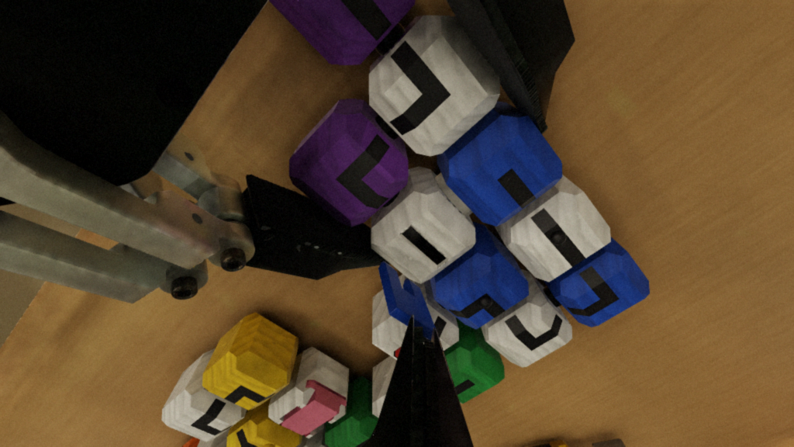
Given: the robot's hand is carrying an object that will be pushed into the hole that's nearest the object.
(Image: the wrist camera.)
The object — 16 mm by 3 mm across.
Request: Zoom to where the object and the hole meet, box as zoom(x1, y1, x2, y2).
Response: zoom(310, 190, 490, 370)
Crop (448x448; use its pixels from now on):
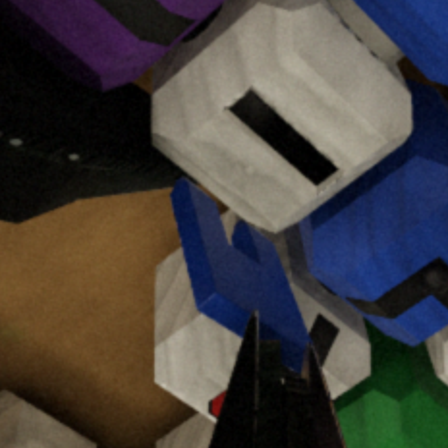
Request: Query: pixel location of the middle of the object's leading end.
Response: (218, 207)
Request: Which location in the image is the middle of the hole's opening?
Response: (285, 141)
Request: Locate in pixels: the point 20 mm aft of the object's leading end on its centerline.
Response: (254, 320)
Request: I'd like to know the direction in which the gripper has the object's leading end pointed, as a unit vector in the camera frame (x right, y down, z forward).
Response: [-0.19, -0.47, 0.86]
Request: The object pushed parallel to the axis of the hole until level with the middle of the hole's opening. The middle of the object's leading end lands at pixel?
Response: (217, 189)
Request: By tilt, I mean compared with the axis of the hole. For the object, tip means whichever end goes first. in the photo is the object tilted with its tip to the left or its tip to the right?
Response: left
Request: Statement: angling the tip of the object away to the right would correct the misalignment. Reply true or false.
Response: true
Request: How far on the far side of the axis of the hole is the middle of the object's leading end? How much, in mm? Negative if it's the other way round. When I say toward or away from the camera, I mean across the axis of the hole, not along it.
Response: 6
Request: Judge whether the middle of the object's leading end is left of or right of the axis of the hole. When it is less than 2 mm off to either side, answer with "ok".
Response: Left
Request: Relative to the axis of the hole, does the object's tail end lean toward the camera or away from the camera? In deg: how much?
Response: Toward, 0.3°
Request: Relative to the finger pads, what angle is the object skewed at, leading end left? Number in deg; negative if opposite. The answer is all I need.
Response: 14.6
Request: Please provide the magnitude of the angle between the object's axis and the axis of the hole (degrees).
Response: 8.0°
